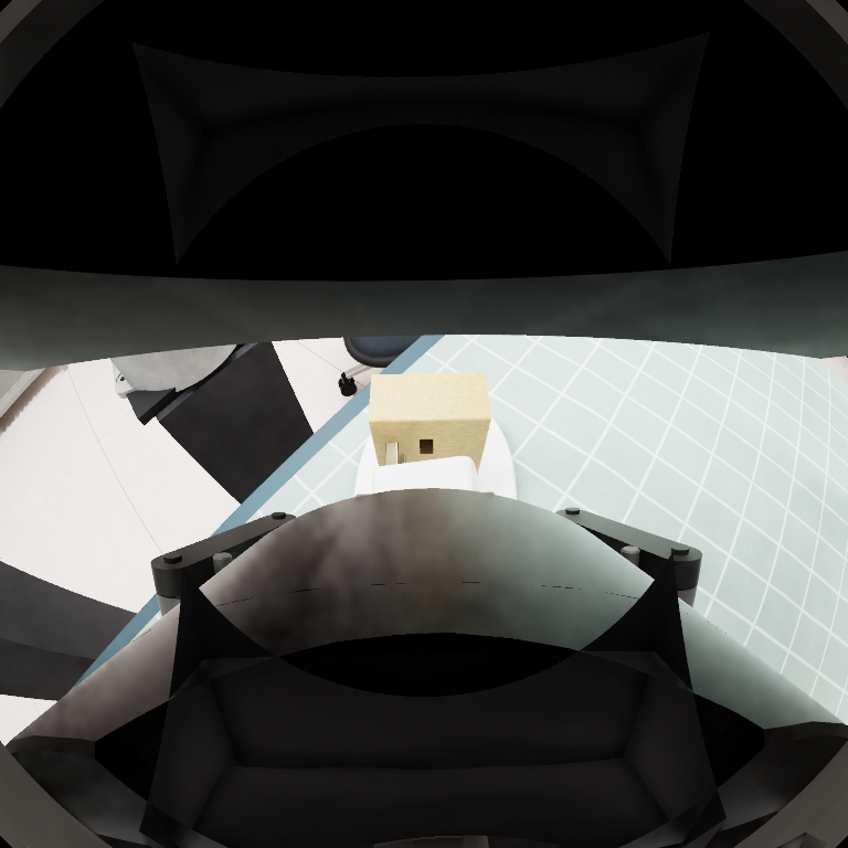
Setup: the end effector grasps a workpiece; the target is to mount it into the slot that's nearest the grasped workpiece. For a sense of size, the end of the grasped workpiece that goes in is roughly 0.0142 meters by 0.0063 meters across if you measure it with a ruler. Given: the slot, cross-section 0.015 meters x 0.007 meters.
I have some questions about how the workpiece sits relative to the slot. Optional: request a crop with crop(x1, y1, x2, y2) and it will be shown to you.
crop(350, 380, 470, 500)
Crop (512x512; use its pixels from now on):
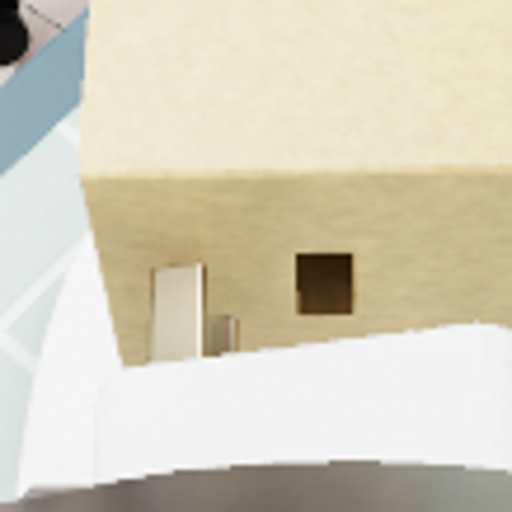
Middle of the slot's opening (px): [326, 285]
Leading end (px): [195, 294]
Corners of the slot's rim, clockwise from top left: [295, 253], [356, 252], [354, 314], [297, 315]
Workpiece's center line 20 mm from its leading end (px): [192, 452]
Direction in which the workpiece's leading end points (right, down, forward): [-0.02, -0.83, 0.55]
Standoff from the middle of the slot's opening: 3.7 mm
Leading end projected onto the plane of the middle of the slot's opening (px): [196, 266]
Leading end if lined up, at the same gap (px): [326, 312]
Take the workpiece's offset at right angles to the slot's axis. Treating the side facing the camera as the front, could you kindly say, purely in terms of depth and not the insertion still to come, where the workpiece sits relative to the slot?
In front of it
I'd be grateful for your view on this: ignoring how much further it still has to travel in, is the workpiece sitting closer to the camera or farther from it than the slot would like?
closer
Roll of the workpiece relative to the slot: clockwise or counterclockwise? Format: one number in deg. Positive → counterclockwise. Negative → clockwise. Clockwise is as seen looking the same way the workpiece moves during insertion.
+13
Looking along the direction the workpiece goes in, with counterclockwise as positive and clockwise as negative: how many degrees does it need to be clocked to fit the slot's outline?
-13°
